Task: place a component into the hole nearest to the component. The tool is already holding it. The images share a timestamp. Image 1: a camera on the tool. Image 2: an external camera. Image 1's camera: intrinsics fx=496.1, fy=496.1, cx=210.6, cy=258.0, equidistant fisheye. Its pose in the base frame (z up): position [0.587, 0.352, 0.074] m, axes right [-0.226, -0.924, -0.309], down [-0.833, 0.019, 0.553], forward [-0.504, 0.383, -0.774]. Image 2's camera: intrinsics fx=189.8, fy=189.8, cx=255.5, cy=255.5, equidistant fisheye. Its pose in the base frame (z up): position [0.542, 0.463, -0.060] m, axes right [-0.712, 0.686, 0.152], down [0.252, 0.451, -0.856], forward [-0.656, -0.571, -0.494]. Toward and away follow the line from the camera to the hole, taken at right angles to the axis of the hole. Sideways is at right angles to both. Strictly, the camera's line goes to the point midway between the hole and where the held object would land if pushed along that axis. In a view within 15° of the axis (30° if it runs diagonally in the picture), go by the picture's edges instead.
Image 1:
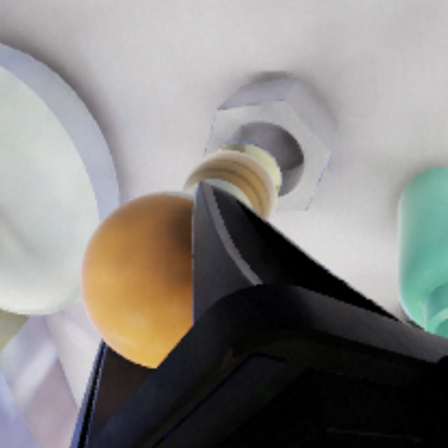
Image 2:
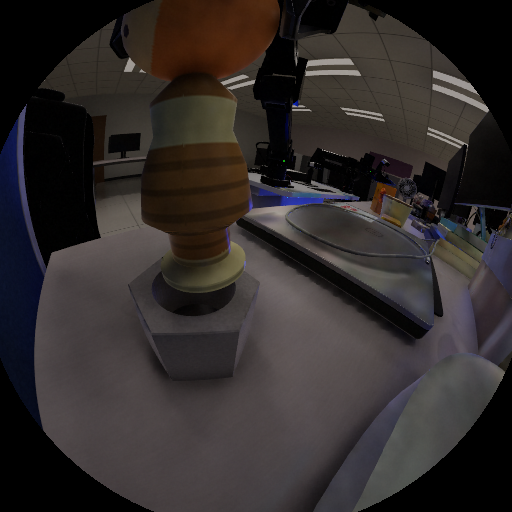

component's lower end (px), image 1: [243, 178]
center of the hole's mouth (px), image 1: [262, 161]
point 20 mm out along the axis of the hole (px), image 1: [251, 181]
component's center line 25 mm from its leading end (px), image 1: [227, 199]
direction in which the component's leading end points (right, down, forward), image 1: [0.29, -0.45, 0.85]
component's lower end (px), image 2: [203, 263]
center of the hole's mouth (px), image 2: [193, 283]
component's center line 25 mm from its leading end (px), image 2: [195, 193]
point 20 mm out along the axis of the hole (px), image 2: [192, 239]
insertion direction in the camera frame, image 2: [-0.15, 0.86, 0.49]
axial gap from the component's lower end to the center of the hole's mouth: 12 mm
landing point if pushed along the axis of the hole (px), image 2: [203, 289]
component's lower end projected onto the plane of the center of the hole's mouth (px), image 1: [251, 165]
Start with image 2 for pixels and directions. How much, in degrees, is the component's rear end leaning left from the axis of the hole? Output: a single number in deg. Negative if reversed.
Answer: 7
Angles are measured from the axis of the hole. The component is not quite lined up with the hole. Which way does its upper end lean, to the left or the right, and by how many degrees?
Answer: To the left, 7°
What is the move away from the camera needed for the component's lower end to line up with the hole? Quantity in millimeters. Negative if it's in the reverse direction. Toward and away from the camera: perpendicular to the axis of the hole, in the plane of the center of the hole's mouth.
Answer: 4
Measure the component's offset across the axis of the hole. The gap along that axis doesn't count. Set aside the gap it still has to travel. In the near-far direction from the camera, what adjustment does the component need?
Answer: Move it farther from the camera.
